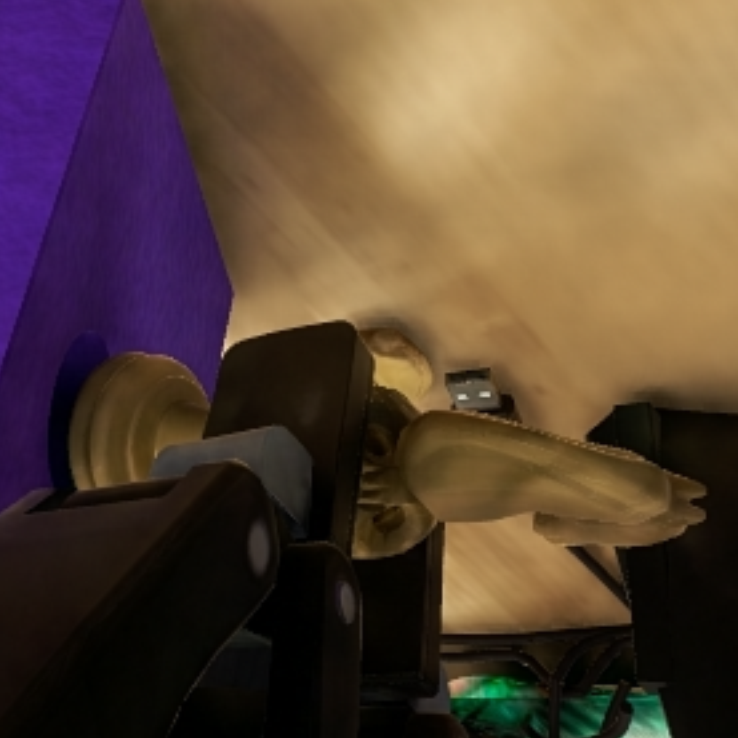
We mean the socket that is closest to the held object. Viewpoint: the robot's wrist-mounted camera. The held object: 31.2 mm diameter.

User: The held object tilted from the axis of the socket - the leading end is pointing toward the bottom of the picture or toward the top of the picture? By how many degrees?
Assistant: down, 1 degree
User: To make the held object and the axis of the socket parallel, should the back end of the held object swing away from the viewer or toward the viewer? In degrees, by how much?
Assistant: away, 25 degrees
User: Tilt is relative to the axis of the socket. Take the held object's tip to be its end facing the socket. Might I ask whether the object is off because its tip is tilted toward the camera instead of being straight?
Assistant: No
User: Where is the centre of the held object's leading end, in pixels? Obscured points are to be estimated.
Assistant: (127, 440)
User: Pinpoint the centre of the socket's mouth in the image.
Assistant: (83, 418)
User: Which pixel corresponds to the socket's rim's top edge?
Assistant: (93, 331)
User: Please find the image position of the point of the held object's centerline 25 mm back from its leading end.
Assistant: (241, 451)
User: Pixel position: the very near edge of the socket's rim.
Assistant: (49, 413)
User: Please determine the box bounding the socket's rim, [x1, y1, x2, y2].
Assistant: [47, 330, 113, 508]
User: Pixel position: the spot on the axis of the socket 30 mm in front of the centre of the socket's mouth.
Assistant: (246, 438)
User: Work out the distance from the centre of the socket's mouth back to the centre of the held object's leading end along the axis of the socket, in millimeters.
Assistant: 8.8 mm
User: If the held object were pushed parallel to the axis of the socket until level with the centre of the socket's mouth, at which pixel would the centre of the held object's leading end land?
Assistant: (81, 434)
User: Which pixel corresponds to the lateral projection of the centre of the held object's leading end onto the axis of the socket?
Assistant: (129, 424)
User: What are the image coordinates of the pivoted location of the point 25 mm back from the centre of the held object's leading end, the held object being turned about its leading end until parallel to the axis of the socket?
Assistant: (268, 458)
